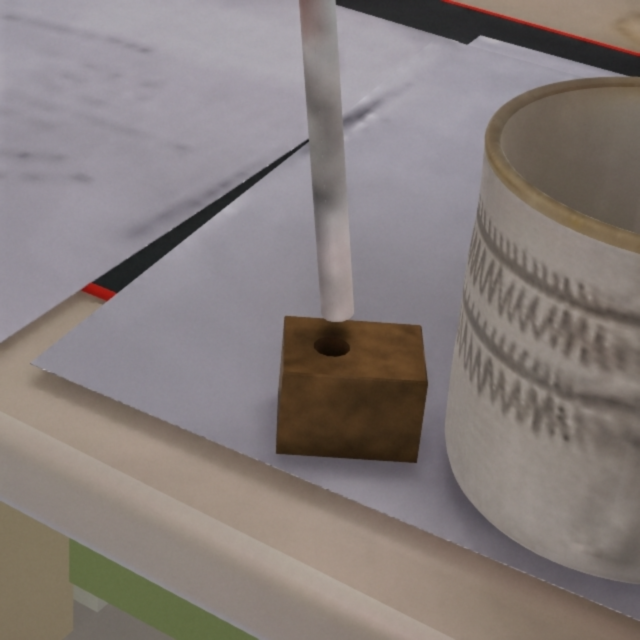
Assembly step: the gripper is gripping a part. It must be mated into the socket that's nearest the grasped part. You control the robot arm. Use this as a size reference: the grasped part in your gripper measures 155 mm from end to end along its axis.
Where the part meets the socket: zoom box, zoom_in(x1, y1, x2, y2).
zoom_in(250, 200, 440, 390)
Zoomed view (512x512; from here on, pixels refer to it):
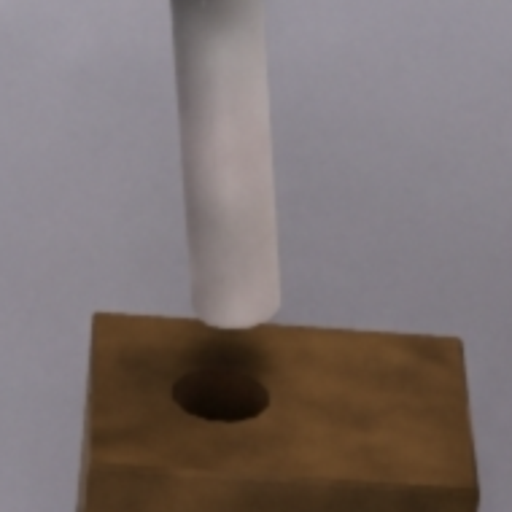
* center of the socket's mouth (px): (220, 395)
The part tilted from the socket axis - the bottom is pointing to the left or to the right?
right
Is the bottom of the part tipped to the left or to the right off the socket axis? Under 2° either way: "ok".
right
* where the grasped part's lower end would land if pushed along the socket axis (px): (233, 351)
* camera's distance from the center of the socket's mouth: 36.6 cm
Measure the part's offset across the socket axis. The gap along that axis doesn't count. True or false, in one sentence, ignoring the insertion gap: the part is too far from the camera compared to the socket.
True, it is too far from the camera.
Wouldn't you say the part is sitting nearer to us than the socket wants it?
No
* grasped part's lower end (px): (237, 314)
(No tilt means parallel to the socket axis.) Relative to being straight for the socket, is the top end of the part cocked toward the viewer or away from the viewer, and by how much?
Away from the viewer, 2°
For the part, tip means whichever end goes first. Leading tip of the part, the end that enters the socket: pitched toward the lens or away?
Toward the lens
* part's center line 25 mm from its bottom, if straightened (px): (263, 60)
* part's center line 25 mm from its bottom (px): (220, 54)
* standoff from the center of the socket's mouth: 3.8 mm
